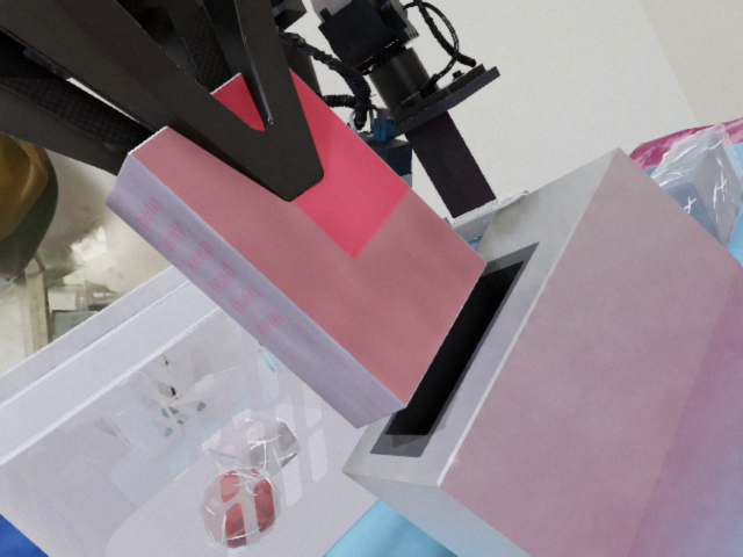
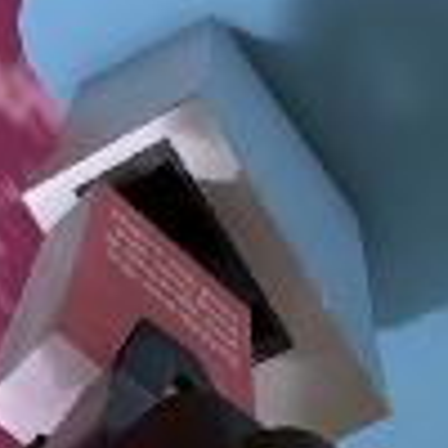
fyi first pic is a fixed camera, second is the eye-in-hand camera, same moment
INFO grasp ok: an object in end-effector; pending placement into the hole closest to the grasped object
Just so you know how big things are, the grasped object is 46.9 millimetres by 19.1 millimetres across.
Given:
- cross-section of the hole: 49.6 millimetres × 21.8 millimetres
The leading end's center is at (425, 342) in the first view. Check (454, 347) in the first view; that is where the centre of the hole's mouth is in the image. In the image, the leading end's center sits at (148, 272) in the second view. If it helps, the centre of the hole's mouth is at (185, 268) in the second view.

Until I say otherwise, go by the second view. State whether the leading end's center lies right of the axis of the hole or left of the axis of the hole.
Left
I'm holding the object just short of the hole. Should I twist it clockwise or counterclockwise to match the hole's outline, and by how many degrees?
Clockwise, 15 degrees.
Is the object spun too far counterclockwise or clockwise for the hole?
Counterclockwise
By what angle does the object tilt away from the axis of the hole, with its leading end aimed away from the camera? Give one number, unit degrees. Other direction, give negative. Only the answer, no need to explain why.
-3
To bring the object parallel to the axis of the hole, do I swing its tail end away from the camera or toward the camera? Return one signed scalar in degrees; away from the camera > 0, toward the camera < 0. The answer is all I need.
-3
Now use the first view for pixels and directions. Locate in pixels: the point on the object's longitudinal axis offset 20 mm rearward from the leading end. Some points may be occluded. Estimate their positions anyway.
(362, 282)
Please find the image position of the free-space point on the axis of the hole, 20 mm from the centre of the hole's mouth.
(392, 296)
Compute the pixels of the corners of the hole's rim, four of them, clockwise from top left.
(476, 278), (525, 260), (427, 435), (384, 434)
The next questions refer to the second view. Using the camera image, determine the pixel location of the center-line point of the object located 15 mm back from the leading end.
(144, 302)
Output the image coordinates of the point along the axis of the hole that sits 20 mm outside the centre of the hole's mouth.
(177, 301)
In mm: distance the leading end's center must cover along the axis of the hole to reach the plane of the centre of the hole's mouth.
9.0 mm
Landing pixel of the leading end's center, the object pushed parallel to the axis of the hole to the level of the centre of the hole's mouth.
(152, 258)
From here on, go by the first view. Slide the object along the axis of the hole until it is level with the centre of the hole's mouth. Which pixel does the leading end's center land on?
(454, 365)
